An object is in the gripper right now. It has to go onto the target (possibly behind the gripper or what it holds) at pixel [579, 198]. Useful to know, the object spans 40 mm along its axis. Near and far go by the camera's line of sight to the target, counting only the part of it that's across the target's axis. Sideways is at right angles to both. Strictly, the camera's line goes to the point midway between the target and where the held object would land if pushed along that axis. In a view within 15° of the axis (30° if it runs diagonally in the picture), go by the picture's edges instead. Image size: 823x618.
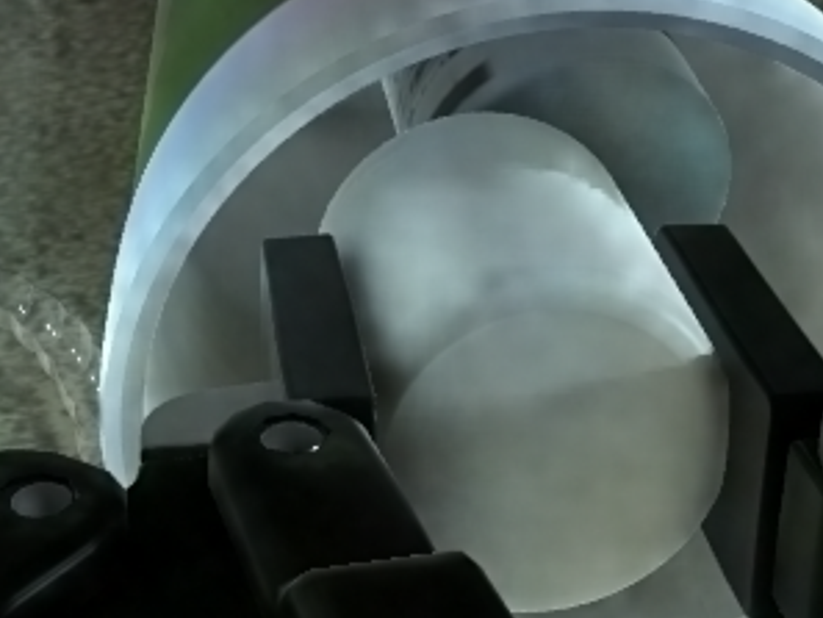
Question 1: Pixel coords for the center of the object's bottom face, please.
x=471, y=260
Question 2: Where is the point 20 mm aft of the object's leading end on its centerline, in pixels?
x=504, y=347
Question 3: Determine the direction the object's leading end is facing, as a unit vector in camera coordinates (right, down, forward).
[-0.06, -0.33, 0.94]
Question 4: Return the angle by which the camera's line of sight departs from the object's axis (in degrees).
27
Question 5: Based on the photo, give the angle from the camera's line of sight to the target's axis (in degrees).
37
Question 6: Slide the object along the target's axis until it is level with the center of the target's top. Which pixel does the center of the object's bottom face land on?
x=463, y=234
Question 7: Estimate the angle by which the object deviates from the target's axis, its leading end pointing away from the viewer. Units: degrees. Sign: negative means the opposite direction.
11
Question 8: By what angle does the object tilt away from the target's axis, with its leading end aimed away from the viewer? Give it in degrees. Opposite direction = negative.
11
